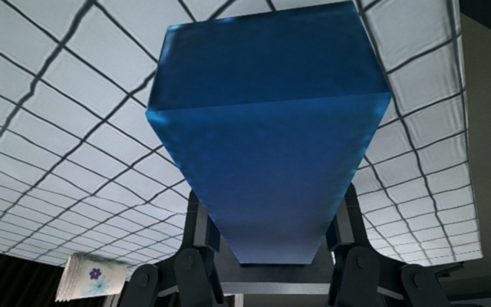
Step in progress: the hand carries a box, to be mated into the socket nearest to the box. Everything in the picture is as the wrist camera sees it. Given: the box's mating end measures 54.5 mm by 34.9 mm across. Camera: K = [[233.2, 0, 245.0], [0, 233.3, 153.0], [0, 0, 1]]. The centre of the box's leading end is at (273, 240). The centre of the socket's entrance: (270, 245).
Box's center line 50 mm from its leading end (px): (271, 217)
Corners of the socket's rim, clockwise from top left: (239, 226), (300, 224), (306, 267), (238, 267)
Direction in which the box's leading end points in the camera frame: [0.12, 0.58, 0.80]
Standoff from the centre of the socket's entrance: 19 mm
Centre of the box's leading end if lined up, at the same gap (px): (269, 236)
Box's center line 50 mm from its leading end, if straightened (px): (270, 209)
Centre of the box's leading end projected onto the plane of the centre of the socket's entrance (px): (274, 248)
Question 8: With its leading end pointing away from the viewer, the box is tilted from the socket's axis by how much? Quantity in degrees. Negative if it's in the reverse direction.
6
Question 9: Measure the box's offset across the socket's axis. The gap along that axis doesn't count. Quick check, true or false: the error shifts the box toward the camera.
True
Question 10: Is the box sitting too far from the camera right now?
No
